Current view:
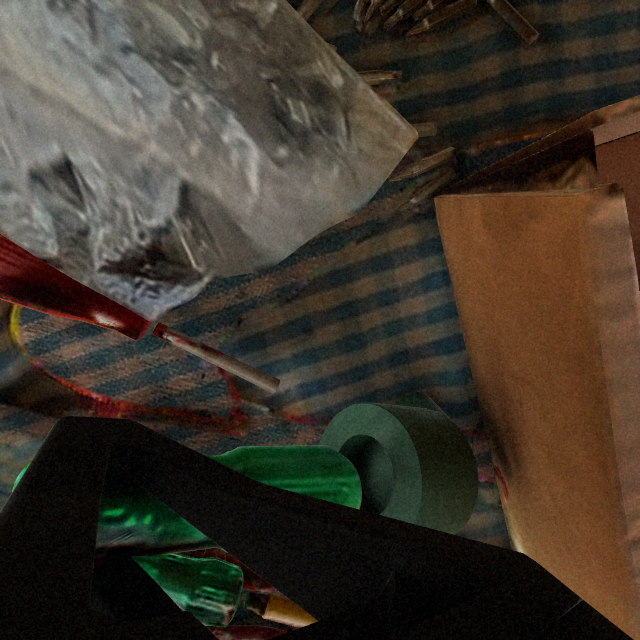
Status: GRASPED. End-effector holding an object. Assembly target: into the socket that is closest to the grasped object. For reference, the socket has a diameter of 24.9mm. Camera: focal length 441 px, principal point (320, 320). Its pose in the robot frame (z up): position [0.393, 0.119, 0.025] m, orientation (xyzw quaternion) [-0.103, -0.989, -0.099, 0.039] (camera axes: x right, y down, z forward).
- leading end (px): (340, 489)
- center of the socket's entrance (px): (362, 475)
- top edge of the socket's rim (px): (358, 434)
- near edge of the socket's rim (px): (393, 472)
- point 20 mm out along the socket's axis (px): (314, 478)
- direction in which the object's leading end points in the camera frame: [0.74, 0.18, 0.65]
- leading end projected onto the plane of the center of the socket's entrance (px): (375, 486)
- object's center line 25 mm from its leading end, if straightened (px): (268, 495)
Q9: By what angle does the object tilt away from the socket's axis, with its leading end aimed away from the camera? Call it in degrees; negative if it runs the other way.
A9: 0
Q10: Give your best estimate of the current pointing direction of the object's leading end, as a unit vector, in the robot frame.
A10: [-0.72, 0.45, -0.53]
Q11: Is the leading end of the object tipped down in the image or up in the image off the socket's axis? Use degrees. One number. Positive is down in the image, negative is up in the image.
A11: 0
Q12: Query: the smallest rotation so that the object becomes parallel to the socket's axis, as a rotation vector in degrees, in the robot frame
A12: [0, 0, 0]
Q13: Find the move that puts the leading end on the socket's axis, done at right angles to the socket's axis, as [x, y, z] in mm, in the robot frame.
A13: [2.8, -1.4, -5.0]
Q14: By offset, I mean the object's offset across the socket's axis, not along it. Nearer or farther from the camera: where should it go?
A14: farther
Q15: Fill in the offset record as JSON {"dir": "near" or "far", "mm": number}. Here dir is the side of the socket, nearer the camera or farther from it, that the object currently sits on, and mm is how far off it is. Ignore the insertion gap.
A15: {"dir": "near", "mm": 4.8}
